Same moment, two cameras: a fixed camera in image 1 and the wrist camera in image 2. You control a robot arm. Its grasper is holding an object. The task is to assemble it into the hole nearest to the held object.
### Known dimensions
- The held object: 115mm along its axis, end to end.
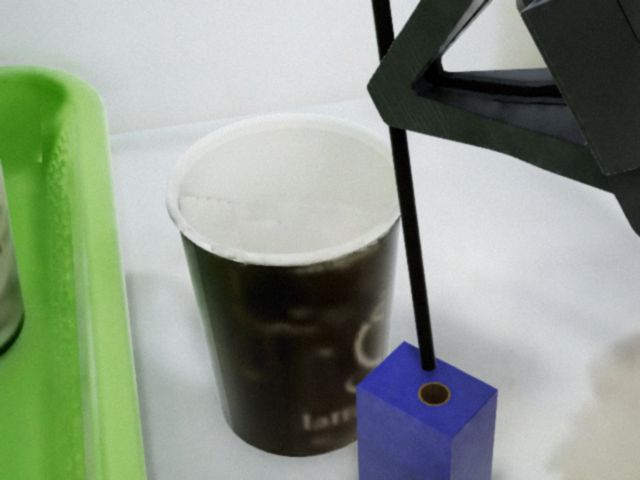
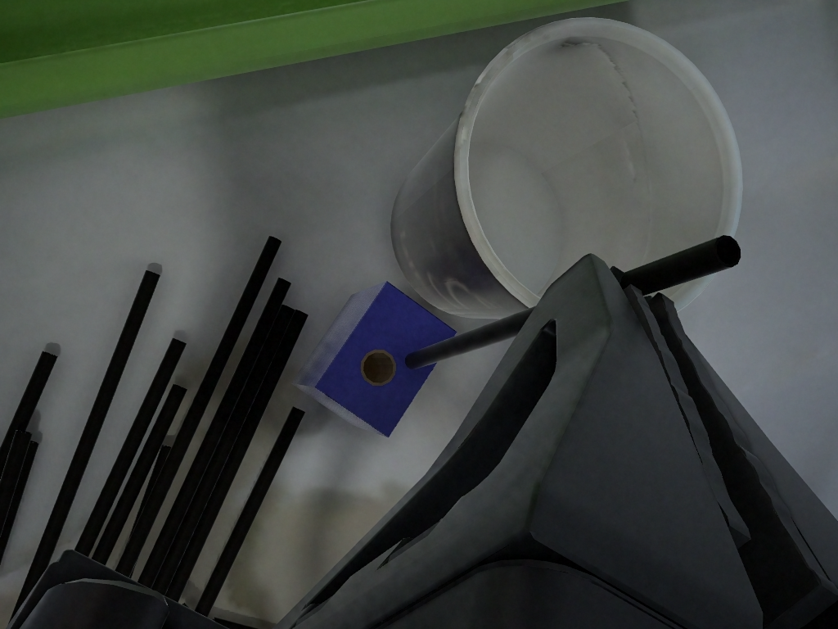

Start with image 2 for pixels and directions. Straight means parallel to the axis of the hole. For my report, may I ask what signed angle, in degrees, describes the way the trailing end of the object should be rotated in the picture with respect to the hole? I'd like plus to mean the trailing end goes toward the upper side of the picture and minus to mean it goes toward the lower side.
-7°

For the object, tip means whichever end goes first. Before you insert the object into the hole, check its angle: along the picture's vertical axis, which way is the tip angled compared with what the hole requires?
Down

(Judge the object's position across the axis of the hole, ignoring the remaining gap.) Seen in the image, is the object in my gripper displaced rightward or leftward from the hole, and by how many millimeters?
Rightward, 8 mm

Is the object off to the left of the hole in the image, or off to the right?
It's off to the right.

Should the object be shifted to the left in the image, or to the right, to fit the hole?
It should be shifted to the left.

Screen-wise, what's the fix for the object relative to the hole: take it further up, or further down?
Take it further down on the screen.

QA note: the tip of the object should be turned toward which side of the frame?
Right

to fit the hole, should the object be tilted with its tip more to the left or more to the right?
right
